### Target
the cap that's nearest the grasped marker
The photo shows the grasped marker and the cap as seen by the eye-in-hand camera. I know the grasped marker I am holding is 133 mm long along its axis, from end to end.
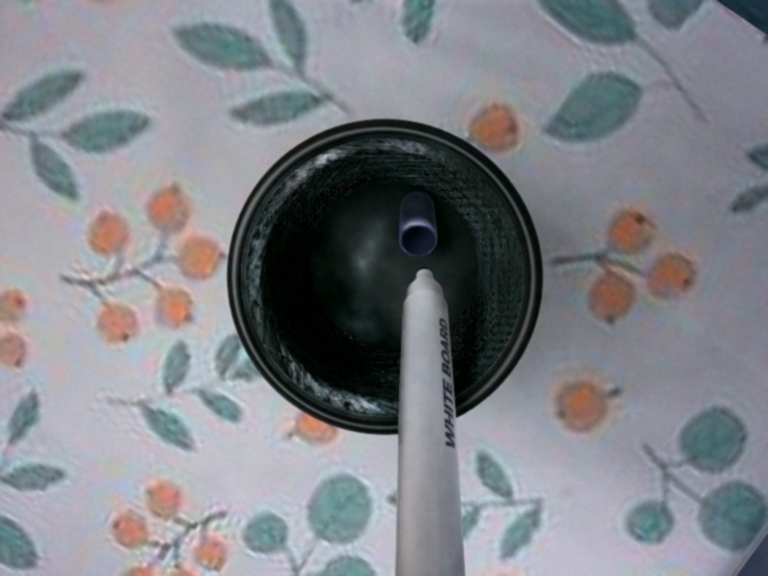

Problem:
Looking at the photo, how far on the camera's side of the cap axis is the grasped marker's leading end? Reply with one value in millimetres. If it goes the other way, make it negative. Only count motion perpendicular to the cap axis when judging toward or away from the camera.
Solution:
-1.9
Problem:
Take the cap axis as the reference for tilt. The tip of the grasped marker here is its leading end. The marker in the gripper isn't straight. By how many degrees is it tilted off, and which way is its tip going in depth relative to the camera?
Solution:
2.7°, tip away from the camera
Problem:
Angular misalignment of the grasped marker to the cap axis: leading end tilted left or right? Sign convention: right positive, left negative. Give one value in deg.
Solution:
0.8
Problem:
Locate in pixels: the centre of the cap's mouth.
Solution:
[418, 240]
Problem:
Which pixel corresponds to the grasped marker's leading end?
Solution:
[424, 267]
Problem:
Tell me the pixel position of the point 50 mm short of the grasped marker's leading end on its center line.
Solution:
[425, 354]
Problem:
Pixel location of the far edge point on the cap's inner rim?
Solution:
[418, 254]
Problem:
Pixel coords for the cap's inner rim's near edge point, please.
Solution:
[417, 226]
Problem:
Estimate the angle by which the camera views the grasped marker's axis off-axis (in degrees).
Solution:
32.0°
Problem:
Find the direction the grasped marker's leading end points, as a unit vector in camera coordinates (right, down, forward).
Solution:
[0.05, -0.56, 0.82]
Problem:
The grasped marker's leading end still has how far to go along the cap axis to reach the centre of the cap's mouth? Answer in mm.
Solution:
16.9 mm
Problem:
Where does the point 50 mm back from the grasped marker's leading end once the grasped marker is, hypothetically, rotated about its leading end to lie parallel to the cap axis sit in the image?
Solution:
[428, 359]
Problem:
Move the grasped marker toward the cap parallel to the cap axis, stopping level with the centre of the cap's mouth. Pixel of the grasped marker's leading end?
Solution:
[423, 244]
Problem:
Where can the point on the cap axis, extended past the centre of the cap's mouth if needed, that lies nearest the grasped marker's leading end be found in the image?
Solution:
[418, 263]
